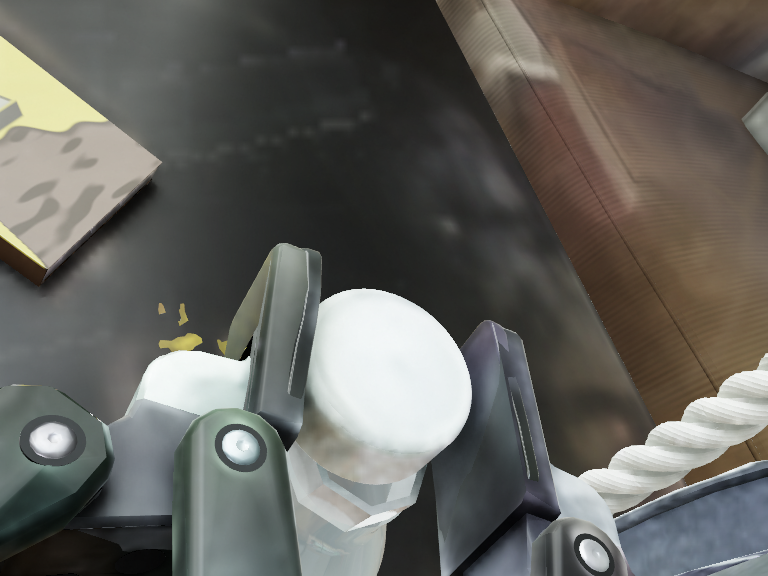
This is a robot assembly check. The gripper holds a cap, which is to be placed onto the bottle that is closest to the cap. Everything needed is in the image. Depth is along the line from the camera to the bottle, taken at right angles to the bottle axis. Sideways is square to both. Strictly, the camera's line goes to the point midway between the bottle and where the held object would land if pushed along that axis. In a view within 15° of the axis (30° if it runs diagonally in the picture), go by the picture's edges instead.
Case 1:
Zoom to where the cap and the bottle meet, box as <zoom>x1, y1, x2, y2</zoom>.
<zoom>190, 246, 520, 576</zoom>
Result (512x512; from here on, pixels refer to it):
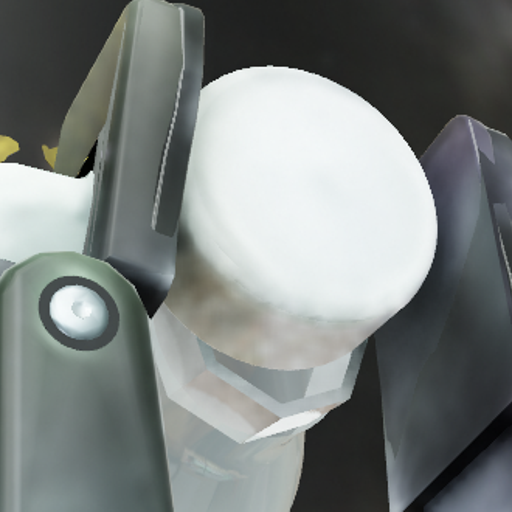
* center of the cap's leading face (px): (264, 238)
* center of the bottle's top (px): (278, 306)
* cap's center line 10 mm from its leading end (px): (305, 191)
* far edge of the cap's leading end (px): (347, 176)
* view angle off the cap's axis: 38.1°
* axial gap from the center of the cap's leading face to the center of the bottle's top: 3.8 mm
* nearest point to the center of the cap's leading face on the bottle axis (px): (298, 292)
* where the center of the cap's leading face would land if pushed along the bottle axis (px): (245, 253)
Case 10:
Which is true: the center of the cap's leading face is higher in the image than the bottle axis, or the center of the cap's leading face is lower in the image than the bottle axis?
higher
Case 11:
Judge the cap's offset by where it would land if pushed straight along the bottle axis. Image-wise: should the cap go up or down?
Down
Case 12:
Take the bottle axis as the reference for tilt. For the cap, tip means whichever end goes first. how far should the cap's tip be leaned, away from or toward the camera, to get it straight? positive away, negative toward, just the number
-5.1°
